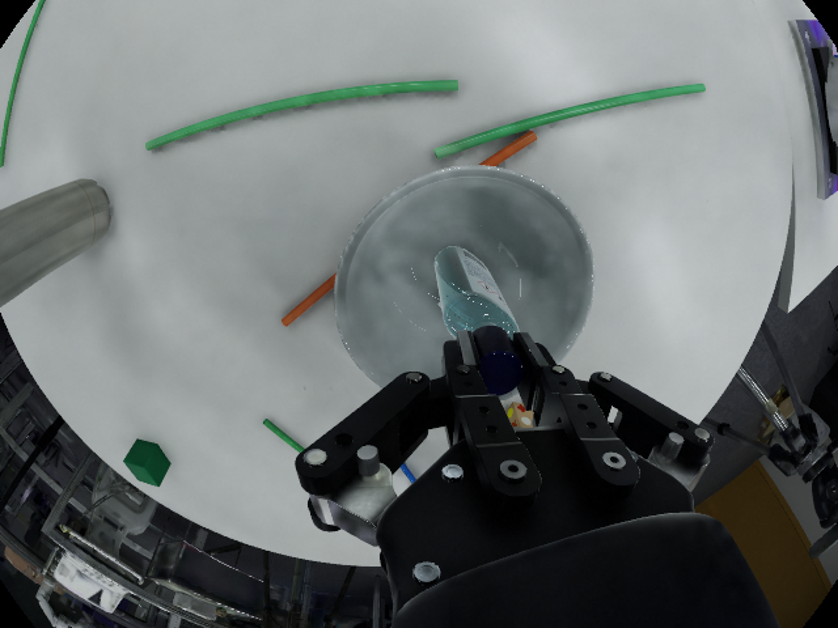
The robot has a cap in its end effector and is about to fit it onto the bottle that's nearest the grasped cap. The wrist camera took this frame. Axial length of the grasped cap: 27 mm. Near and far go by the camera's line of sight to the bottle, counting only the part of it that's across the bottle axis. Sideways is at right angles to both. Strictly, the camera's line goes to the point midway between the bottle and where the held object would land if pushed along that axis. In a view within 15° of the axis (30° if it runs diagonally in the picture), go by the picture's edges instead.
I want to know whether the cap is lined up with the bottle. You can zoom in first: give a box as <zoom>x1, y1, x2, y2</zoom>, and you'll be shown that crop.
<zoom>420, 280, 560, 420</zoom>
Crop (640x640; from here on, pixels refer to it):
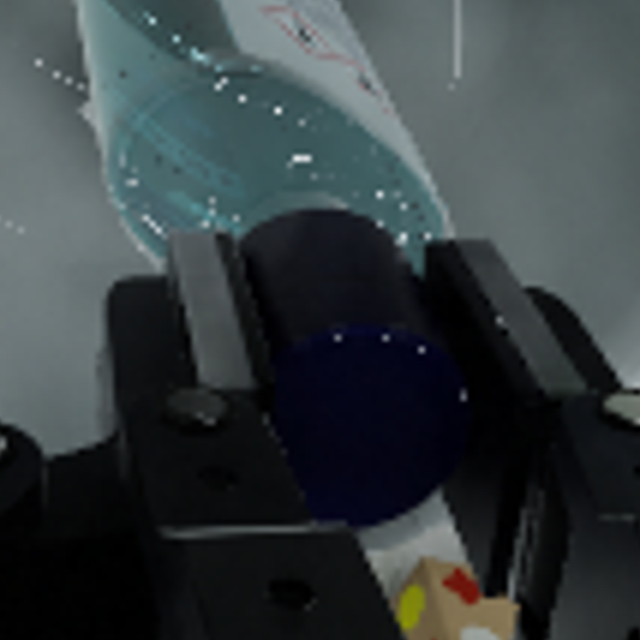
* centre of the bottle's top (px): (297, 245)
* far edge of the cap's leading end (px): (339, 384)
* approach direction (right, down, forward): [-0.03, -0.48, 0.87]
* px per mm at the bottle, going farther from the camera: 7.0
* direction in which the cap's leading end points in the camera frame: [0.02, -0.42, 0.91]
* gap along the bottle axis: 11.0 mm
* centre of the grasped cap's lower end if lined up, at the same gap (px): (316, 298)
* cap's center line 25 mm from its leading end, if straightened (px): (359, 444)
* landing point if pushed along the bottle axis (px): (292, 248)

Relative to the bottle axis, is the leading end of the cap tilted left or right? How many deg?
right, 1°

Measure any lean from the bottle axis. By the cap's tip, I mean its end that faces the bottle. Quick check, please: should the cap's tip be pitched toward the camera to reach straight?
Yes

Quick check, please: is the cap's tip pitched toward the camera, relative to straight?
No
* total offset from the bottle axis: 0.7 mm
